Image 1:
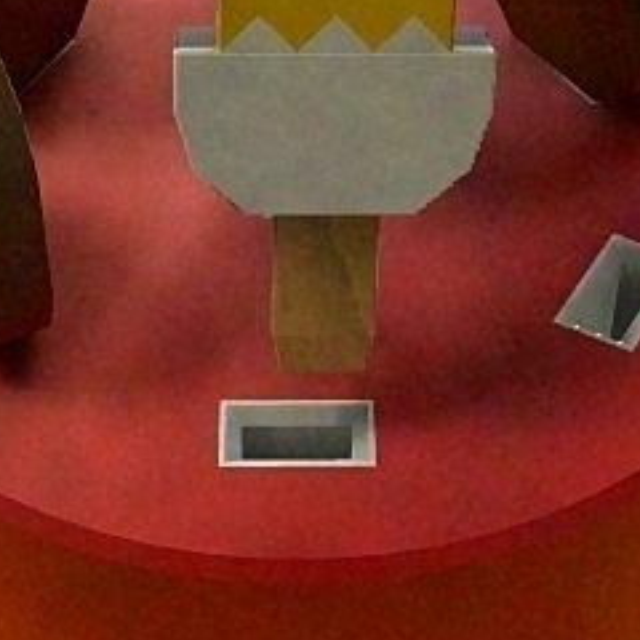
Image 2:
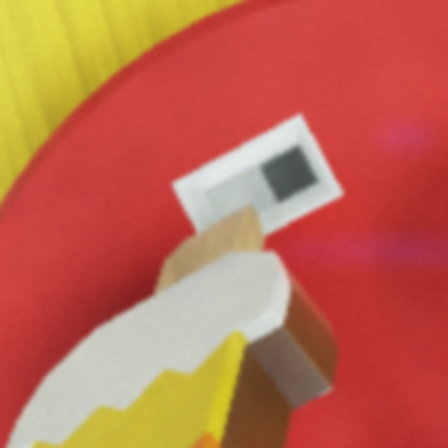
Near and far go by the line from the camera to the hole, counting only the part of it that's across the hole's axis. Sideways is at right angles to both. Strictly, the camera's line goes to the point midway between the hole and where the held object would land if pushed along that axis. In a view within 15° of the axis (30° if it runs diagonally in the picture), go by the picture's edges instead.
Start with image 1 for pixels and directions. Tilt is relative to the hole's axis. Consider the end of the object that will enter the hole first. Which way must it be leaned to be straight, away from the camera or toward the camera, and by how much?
Away from the camera, 22°

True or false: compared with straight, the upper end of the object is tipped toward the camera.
False

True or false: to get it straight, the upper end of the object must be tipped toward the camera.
True

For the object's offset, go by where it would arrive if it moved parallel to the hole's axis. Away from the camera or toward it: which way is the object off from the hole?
away

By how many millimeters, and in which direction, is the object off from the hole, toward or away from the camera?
1.6 mm away from the camera

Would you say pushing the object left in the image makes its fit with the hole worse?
No
